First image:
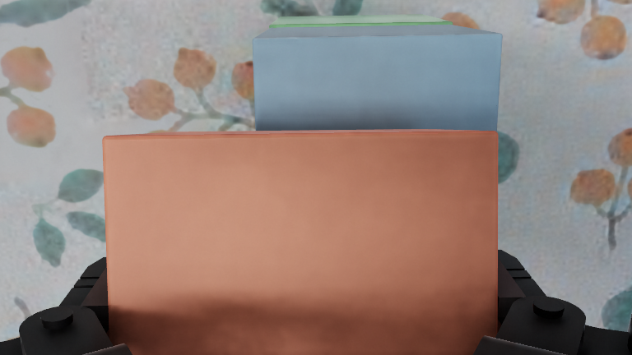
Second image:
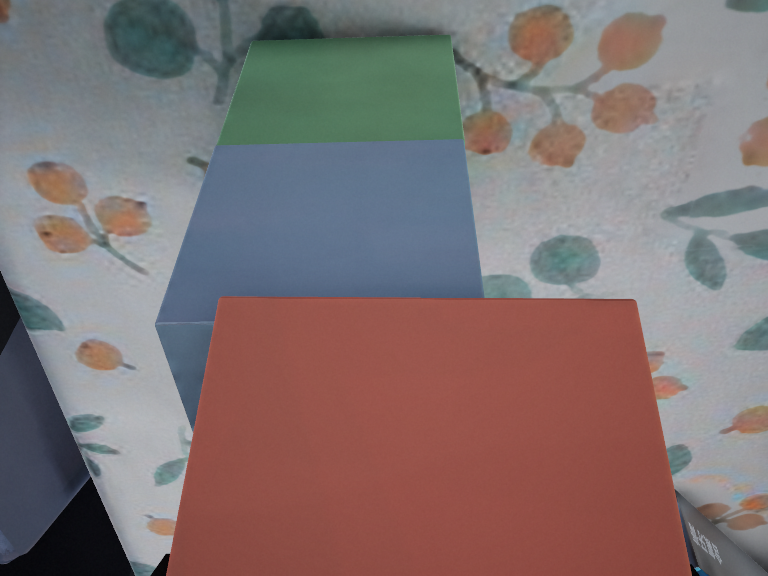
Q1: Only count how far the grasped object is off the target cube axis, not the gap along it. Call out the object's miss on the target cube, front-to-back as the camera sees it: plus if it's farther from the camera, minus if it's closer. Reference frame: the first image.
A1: +22.4 mm
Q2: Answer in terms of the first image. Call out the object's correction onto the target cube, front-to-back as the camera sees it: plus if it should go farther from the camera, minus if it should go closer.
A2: -22.4 mm
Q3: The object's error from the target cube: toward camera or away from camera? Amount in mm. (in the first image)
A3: Away from camera, 22.4 mm.
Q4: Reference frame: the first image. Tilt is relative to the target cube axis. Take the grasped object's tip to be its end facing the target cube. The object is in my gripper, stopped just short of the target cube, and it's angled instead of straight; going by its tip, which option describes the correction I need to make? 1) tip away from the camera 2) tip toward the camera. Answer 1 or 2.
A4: 2
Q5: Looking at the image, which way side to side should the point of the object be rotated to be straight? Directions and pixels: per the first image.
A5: Right
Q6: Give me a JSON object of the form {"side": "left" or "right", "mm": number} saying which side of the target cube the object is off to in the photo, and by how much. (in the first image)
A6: {"side": "left", "mm": 23.7}
